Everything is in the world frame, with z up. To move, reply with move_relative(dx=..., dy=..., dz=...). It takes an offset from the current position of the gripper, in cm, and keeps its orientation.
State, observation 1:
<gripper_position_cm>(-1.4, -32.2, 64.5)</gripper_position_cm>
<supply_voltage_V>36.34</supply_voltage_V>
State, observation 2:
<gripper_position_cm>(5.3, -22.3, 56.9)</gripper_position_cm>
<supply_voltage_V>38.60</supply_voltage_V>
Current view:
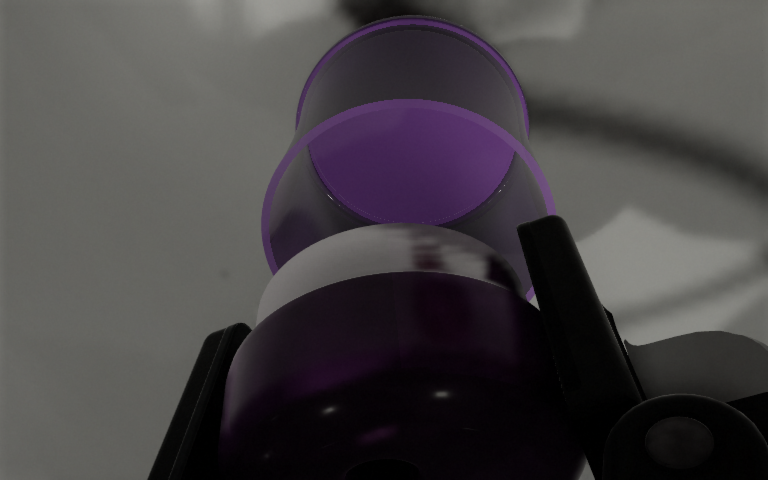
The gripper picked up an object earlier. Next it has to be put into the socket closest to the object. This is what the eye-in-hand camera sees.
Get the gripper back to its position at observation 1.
move_relative(dx=-6.7, dy=-9.9, dz=7.6)
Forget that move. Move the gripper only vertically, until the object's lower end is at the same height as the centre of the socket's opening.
move_relative(dx=0.0, dy=0.0, dz=-0.6)
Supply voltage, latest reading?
38.60 V
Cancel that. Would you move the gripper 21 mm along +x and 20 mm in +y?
move_relative(dx=2.1, dy=2.0, dz=0.0)
